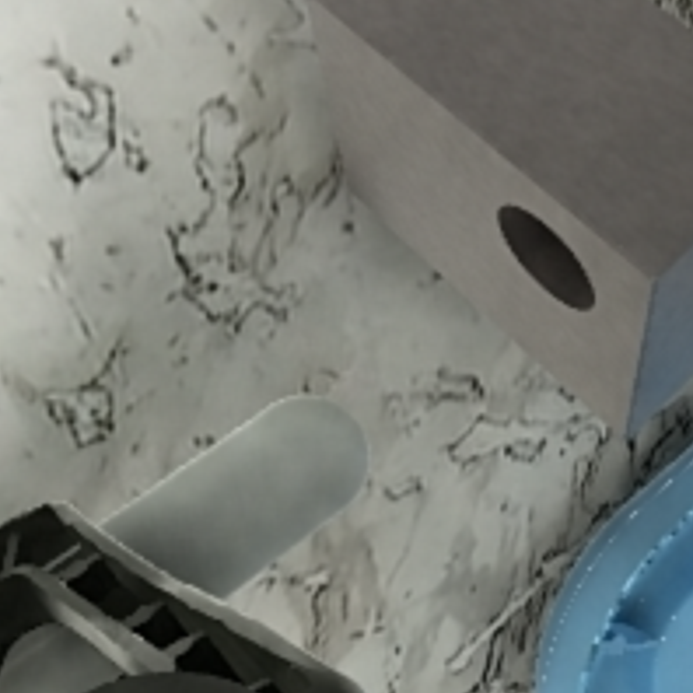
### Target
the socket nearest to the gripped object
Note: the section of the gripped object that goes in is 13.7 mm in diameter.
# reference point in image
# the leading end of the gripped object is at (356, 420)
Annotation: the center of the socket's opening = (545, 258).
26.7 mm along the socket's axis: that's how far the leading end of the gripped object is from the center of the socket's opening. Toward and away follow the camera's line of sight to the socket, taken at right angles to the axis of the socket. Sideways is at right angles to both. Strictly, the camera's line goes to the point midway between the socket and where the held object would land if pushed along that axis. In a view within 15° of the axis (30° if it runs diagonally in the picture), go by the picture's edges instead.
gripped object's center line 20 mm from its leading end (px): (205, 531)
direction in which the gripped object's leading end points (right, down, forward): [0.79, -0.53, 0.31]
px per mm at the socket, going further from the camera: 3.1
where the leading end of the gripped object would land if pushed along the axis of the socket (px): (533, 266)

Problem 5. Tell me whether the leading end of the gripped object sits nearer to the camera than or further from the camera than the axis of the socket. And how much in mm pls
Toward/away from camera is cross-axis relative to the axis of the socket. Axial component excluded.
4.5 mm further

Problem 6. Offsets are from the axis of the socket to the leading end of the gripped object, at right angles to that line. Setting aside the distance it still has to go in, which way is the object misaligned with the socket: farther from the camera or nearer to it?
Farther

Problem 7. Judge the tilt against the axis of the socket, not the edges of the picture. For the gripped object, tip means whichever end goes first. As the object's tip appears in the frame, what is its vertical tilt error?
Tip tilted down
